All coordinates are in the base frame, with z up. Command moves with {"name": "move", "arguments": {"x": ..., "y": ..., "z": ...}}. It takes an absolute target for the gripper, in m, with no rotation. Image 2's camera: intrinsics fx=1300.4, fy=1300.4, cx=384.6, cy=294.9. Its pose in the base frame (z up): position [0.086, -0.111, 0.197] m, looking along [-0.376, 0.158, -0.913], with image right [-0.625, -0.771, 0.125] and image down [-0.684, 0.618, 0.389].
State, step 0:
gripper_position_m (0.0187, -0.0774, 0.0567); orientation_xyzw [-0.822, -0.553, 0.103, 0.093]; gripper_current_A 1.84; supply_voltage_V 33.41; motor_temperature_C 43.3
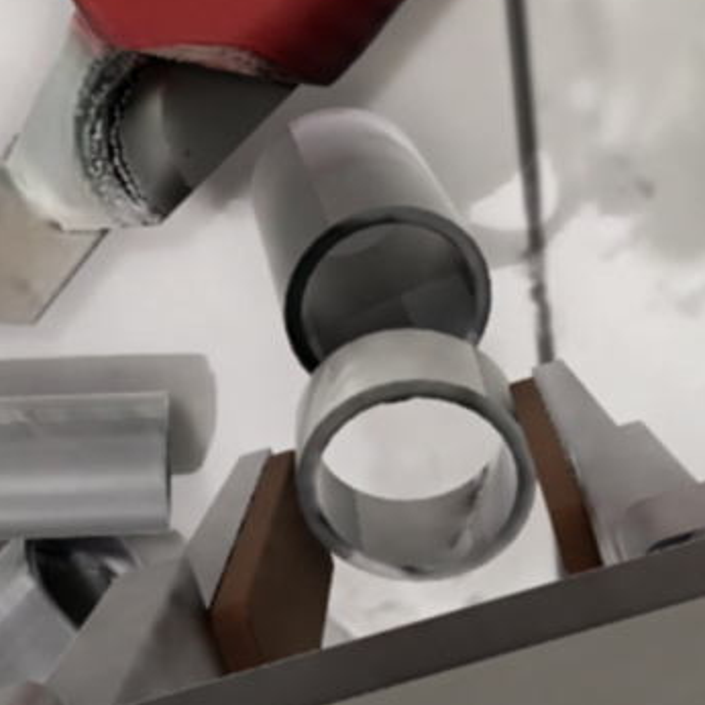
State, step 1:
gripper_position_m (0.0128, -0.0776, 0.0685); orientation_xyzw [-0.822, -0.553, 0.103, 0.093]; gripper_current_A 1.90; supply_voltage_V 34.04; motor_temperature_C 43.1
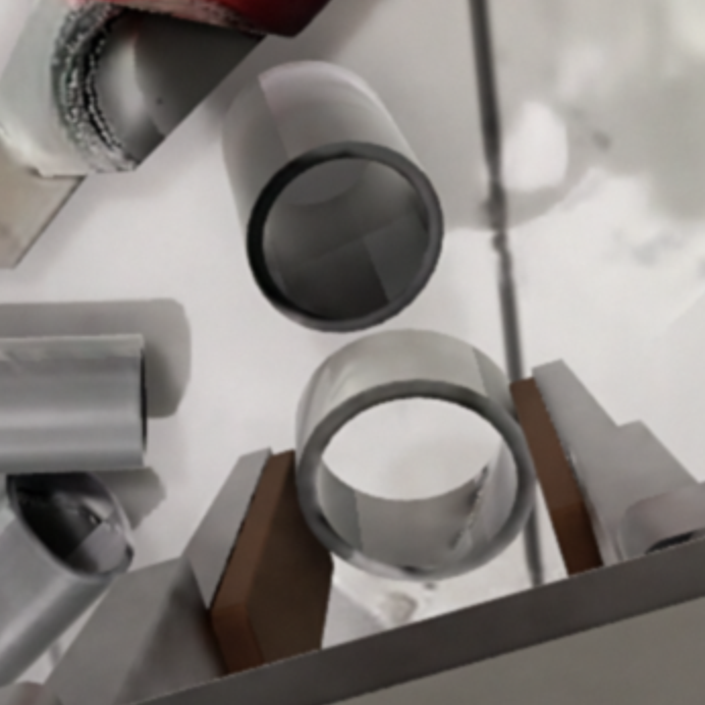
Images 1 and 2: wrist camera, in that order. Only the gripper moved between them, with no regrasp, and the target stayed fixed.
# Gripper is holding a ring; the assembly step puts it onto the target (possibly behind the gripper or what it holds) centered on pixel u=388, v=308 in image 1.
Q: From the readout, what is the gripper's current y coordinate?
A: -0.0776 m
